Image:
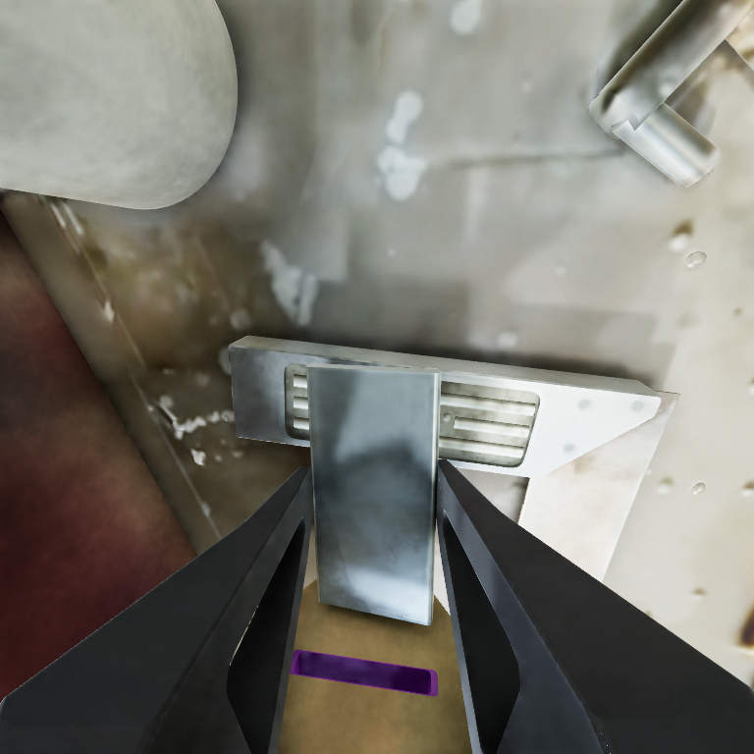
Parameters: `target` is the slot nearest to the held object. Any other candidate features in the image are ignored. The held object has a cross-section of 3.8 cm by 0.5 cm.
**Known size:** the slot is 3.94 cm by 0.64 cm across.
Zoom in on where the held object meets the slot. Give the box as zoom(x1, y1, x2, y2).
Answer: zoom(190, 314, 630, 754)
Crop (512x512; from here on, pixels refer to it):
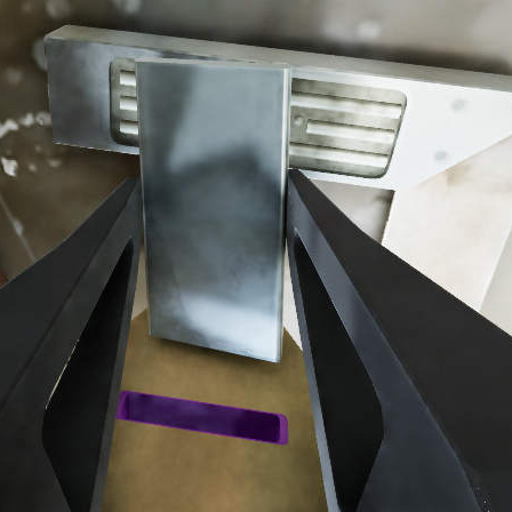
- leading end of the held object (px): (213, 341)
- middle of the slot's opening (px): (200, 416)
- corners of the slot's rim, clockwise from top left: (127, 391), (279, 415), (280, 443), (119, 417)
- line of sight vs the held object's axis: 45 degrees
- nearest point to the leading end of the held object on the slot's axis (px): (201, 402)
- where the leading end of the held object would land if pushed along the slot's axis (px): (212, 354)
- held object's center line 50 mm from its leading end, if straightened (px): (224, 187)
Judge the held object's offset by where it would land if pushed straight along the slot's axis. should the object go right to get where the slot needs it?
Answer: no
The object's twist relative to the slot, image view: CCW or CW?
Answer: CW
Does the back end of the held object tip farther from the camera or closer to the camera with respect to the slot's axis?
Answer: farther
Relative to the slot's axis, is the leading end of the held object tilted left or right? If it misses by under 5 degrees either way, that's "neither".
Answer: neither
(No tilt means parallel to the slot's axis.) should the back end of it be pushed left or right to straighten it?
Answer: right
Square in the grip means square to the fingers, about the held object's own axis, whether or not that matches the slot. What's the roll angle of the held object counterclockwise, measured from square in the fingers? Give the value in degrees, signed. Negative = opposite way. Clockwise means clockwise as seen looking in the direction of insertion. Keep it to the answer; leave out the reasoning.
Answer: -15
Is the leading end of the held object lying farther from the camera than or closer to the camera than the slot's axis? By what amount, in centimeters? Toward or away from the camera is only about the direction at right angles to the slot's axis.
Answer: farther, 1.68 cm
